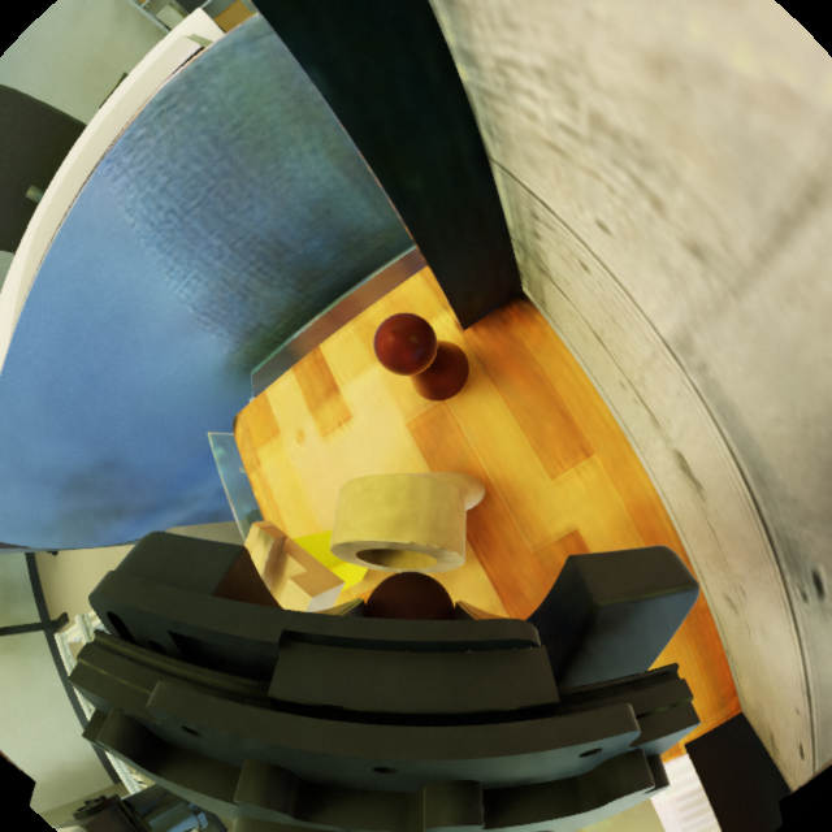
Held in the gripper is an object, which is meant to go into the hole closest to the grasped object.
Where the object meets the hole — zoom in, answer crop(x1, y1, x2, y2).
crop(280, 480, 500, 700)
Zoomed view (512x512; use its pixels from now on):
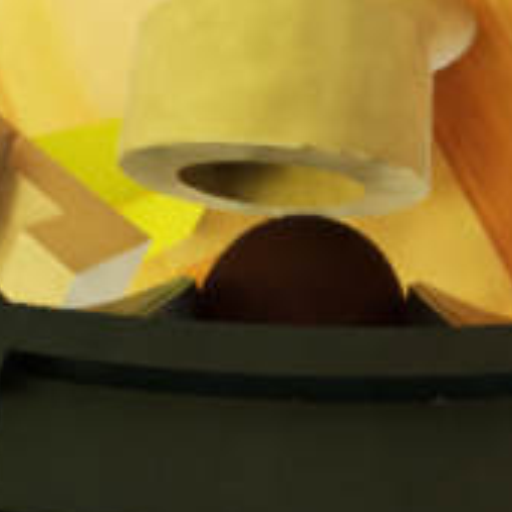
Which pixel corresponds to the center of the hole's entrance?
x=271, y=186
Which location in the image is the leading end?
x=311, y=215
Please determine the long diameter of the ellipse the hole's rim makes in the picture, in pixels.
191
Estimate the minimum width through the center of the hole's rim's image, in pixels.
43
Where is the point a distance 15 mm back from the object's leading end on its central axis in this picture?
x=304, y=294
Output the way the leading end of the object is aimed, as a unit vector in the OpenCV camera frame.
[0.08, -0.82, 0.57]
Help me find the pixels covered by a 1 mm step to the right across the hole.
5.2
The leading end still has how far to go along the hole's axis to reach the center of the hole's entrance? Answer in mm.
5.9 mm
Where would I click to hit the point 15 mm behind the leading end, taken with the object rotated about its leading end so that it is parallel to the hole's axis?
x=305, y=294
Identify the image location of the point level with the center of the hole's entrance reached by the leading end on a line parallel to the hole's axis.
x=313, y=185
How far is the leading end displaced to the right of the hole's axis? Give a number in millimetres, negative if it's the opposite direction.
7.9
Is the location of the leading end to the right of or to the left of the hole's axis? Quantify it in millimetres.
7.9 mm right
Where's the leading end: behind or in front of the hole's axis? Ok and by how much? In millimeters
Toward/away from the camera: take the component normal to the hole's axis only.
Hard to tell from this view: probably between 10.0 mm in front and 2.0 mm behind. I'd look again from closer, or from another side.
